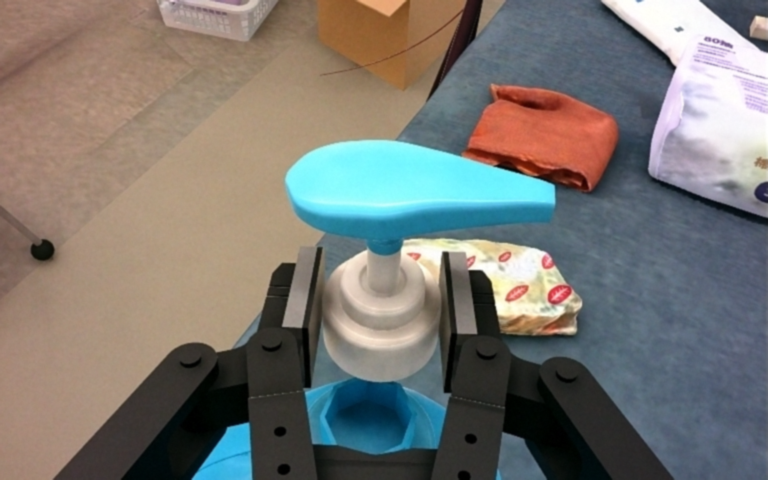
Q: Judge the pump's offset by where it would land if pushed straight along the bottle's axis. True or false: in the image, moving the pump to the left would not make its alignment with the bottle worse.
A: True
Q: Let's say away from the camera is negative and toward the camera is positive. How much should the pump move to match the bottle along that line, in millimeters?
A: +20.3 mm
